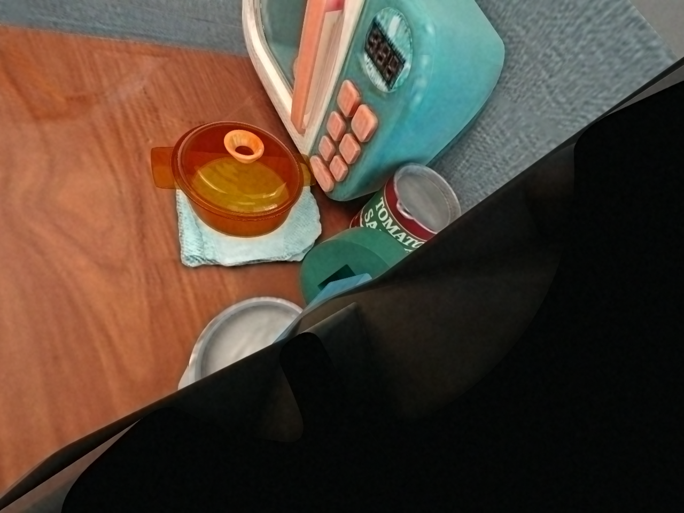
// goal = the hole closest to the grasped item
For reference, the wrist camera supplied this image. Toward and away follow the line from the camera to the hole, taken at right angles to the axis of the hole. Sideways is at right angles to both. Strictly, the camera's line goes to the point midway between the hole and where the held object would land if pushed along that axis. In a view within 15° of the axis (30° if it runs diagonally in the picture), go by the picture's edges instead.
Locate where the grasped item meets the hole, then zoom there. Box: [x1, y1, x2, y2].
[280, 120, 560, 400]
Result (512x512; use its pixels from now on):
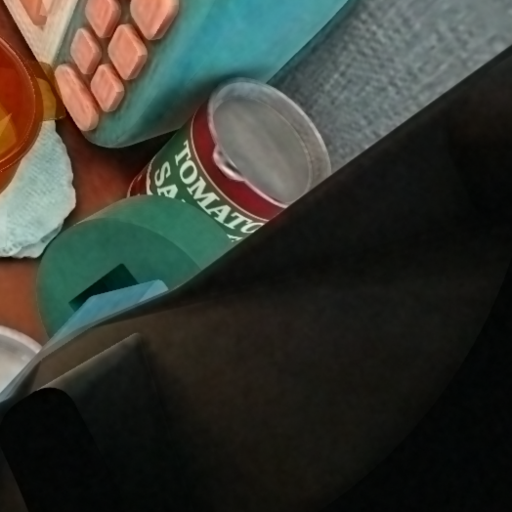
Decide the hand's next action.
Swing the grasped item's rear end 20° toward the camera, pivoting on its leading end. Roll it 10° counterclockwise, as seen from its rear end. Move the grasped item 9.6 mm left and 21.5 mm away from the camera. Then slide it straight in.
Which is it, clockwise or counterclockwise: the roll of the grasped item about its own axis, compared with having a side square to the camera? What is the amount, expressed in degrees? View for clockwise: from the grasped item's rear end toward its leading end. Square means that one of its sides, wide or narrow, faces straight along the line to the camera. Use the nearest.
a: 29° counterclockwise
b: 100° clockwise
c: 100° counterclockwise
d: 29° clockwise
d
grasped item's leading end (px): (155, 329)
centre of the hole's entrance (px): (121, 319)
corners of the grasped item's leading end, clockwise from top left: (92, 293), (160, 275), (229, 371), (151, 370)
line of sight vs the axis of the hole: 40°
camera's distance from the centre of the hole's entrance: 13.8 cm
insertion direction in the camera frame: [0.44, -0.34, 0.83]
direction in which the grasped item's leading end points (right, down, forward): [0.57, -0.57, 0.60]
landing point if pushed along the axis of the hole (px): (178, 296)
